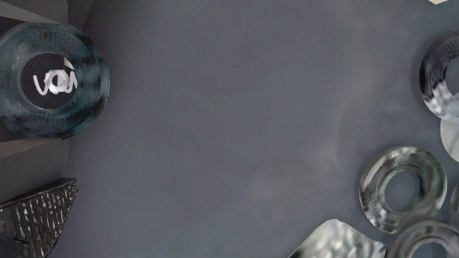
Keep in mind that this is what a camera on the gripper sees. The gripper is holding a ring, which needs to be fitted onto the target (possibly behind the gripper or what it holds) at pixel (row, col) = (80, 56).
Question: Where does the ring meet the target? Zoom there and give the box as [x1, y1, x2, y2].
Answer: [0, 0, 200, 200]
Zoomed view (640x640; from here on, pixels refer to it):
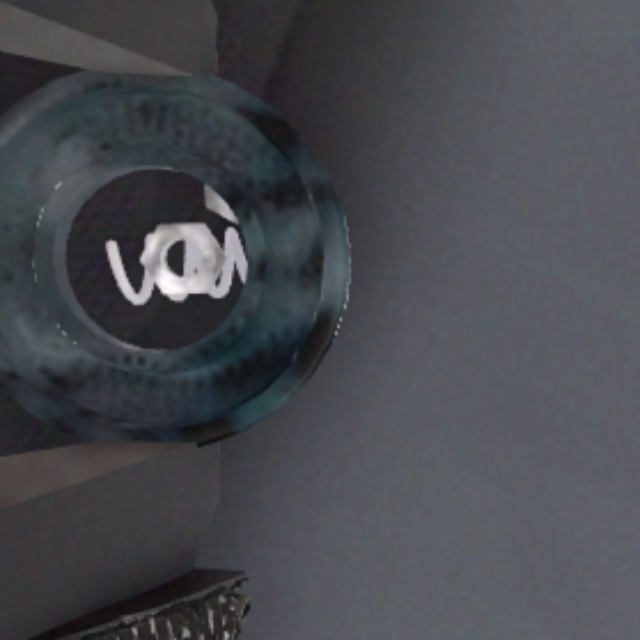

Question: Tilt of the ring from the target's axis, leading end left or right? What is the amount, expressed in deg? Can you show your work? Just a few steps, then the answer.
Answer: Leading end at (160, 260)
10 mm back along its center line: (140, 258)
If it were straight, that would be at (146, 260)
The difference has a component of 5.6 px left
At about 8.83 px/mm, that's 5.6 / 8.83 = 0.6 mm
Its tail end leans asin(0.6 / 10) = 3° that way, so its leading end points right
So: Right, 3°

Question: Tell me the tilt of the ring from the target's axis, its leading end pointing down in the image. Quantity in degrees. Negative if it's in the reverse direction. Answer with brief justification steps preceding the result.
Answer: Leading end at (160, 260)
10 mm back along its center line: (140, 258)
If it were straight, that would be at (146, 260)
The difference has a component of 2.3 px up in the image
At about 8.37 px/mm, that's 2.3 / 8.37 = 0.3 mm
Its tail end leans asin(0.3 / 10) = 2° that way, so its leading end points down in the image
So: 2

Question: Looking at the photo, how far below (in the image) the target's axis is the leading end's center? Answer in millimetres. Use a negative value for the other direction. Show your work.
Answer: Leading end at (160, 260), target at (180, 257)
Gap along the axis ≈ 3.8 mm
Pushed straight on, it lands at (166, 259)
Its miss has a component of 2.8 px down in the image
Scale that way ≈ 7.77 px/mm
Offset = 2.8 / 7.77 = 0.4 mm
So: 0.4

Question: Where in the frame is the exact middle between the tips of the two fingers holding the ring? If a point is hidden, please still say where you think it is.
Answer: (201, 260)

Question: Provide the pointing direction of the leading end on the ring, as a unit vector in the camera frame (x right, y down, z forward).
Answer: [-0.14, -0.08, 0.99]

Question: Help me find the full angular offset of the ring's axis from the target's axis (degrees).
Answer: 4°
